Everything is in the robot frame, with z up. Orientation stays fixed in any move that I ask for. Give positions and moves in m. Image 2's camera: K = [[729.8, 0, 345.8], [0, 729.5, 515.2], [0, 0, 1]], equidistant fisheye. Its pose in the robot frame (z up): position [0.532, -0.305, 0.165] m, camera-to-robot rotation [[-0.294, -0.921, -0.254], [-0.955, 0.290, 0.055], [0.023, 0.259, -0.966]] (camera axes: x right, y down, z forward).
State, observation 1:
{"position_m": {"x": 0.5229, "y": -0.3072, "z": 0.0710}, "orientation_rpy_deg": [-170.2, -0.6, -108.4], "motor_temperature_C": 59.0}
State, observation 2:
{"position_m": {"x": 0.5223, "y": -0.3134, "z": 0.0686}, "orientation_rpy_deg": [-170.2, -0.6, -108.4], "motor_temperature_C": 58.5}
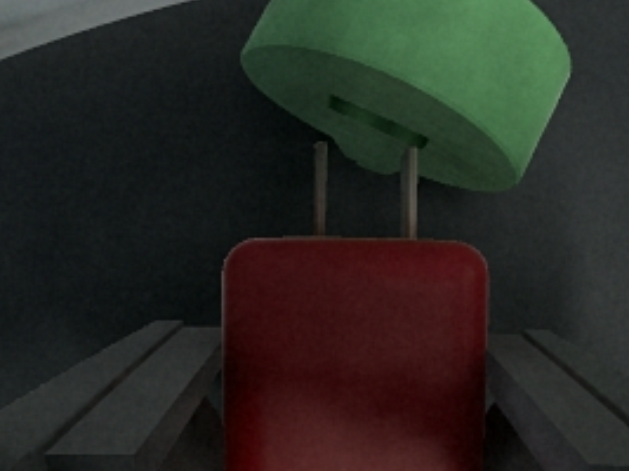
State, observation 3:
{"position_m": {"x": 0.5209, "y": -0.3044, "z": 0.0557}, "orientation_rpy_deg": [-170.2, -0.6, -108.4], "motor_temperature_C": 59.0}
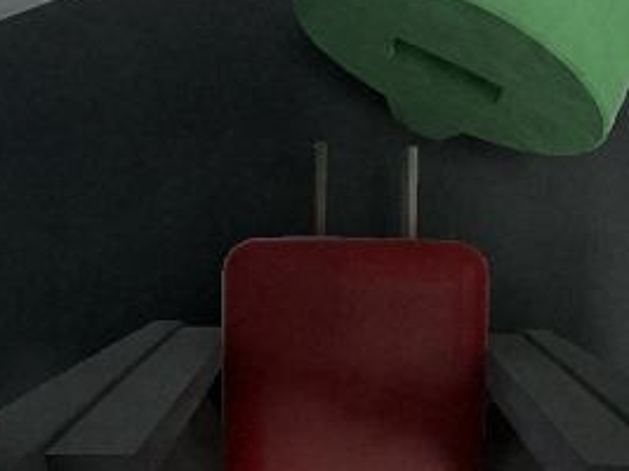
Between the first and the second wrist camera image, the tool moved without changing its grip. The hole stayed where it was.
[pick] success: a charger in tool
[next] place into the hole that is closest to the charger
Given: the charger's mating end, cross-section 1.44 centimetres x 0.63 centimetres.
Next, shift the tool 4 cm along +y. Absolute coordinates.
{"x": 0.5209, "y": -0.2644, "z": 0.0557}
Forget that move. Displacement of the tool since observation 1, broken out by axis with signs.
{"x": -0.0020, "y": 0.0028, "z": -0.0153}
